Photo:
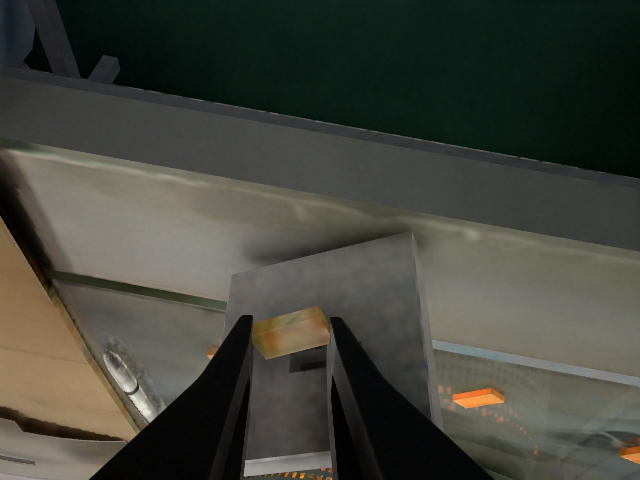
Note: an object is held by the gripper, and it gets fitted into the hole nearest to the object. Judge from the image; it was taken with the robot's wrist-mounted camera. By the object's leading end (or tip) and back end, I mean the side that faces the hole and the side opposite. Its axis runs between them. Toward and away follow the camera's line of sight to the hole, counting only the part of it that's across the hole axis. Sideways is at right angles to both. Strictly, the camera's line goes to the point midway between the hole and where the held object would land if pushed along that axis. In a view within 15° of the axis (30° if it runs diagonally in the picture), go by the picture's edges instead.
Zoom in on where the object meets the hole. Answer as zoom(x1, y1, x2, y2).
zoom(240, 280, 420, 460)
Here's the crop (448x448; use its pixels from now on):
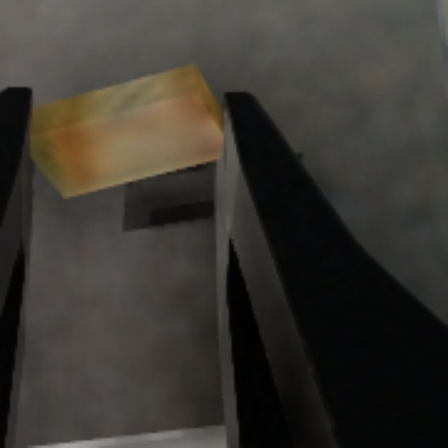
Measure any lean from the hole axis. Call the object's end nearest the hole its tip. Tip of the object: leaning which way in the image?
Left
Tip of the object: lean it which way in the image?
Right
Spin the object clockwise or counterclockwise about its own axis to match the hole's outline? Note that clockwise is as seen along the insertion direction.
clockwise
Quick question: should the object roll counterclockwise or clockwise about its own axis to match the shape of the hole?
clockwise
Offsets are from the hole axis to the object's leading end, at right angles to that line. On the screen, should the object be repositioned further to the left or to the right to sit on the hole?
It should be repositioned further to the right.
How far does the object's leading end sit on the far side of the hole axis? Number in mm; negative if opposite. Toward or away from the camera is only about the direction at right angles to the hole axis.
0.0
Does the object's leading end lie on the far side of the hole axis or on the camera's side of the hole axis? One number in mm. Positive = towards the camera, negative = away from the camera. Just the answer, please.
0.0
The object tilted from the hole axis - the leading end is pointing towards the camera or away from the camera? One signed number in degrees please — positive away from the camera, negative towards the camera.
0
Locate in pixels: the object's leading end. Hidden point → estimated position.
(148, 163)
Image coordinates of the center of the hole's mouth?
(211, 192)
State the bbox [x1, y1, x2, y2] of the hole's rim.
[122, 152, 303, 232]
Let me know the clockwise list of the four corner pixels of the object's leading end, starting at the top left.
(64, 171), (232, 127), (235, 154), (64, 198)
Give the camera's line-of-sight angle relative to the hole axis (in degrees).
34 deg
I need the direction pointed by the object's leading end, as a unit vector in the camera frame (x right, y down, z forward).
[0.33, 0.64, 0.69]
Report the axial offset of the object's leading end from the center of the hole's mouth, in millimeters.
12.0 mm
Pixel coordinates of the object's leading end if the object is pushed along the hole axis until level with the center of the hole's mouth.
(192, 210)
